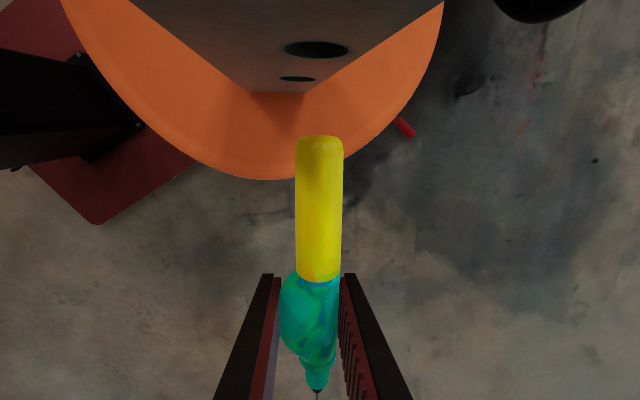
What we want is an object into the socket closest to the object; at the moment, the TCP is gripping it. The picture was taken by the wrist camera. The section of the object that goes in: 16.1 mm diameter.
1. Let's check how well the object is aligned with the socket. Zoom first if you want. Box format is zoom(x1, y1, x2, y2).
zoom(160, 0, 540, 380)
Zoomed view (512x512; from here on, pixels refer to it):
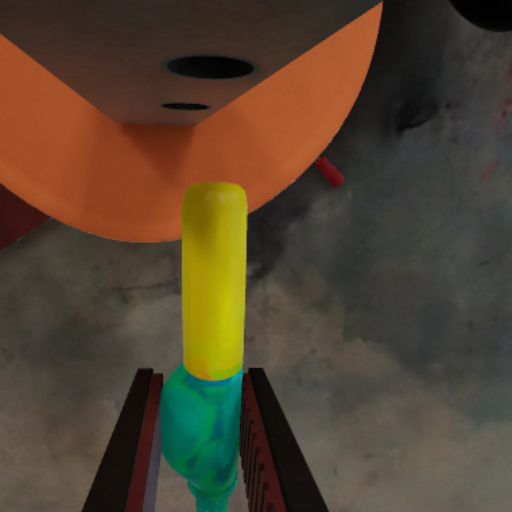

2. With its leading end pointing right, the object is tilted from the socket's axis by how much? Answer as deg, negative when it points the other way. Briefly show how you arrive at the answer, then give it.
Leading end at (214,181)
50 mm back along its center line: (213,365)
If it were straight, that would be at (210,361)
The difference has a component of 2.3 px right
At about 3.52 px/mm, that's 2.3 / 3.52 = 0.7 mm
Its back end leans asin(0.7 / 50) = 1° that way, so its leading end points left
So: -1

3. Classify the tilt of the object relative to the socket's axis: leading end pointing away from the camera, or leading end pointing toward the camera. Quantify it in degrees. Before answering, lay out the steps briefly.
Leading end at (214,181)
50 mm back along its center line: (213,365)
If it were straight, that would be at (210,361)
The difference has a component of 3.6 px toward the camera
At about 2.17 px/mm, that's 3.6 / 2.17 = 1.7 mm
Its back end leans asin(1.7 / 50) = 2° that way, so its leading end points away from the camera
So: Away, 2°

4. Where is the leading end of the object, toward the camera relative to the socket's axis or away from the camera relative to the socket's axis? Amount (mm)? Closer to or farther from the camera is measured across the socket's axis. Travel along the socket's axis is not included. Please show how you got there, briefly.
Leading end at (214,181), socket at (210,68)
Gap along the axis ≈ 23.5 mm
Pushed straight in, it lands at (217,64)
Its miss has a component of 4.4 px toward the camera
Scale that way ≈ 1.22 px/mm
Offset = 4.4 / 1.22 = 3.6 mm
So: Toward, 3.6 mm
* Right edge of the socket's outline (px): (253,70)
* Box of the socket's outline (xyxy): [166, 56, 254, 78]
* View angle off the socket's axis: 78°
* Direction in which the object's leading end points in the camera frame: [0.01, -0.95, -0.31]
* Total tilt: 2°
